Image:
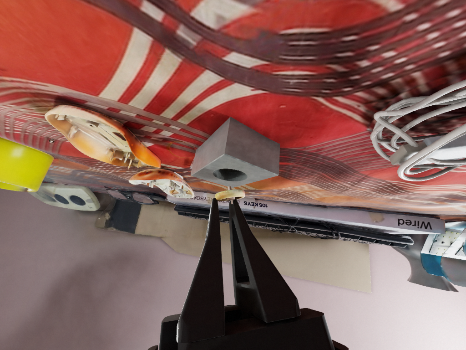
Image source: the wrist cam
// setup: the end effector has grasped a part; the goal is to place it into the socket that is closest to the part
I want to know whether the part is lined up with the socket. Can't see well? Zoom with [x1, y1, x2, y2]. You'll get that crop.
[200, 130, 300, 230]
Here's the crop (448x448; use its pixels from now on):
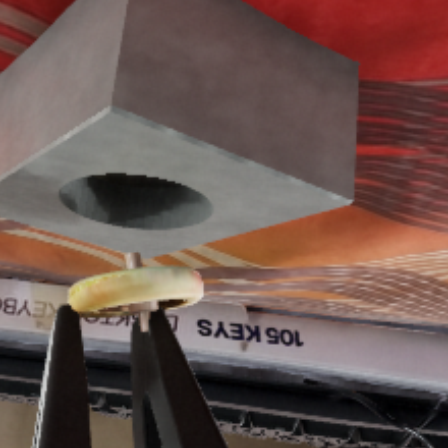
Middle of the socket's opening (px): [135, 204]
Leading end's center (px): [132, 253]
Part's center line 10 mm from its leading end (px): [139, 308]
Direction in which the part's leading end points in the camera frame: [-0.12, -0.96, 0.24]
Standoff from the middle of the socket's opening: 7 mm
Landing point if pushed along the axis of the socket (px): [137, 219]
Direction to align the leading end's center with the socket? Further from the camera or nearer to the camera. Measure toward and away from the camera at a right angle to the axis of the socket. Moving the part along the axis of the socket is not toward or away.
Nearer
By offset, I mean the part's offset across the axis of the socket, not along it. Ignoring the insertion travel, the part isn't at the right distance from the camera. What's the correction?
Bring it closer to the camera.
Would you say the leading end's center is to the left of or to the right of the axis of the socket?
Right
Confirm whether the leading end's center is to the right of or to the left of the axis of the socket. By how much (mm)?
1 mm right
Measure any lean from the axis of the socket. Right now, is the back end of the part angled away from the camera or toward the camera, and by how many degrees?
Away from the camera, 4 degrees
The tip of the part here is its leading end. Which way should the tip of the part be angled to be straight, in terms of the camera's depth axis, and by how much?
Away from the camera, 4°
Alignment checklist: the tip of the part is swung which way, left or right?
left
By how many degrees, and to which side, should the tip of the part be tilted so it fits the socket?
15° to the right
